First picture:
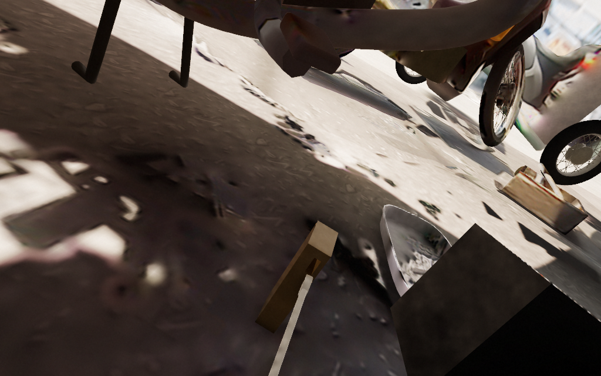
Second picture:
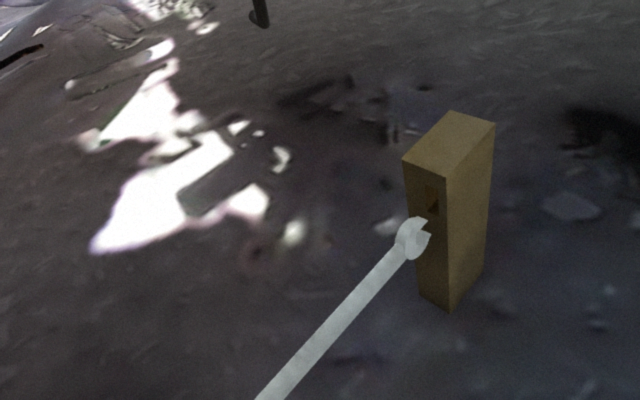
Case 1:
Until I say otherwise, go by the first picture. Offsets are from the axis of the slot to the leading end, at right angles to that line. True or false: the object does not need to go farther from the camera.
True

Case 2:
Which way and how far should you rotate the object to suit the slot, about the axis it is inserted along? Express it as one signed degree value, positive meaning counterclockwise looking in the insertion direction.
-8°

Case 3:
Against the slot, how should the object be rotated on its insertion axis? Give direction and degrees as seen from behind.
Clockwise 8°
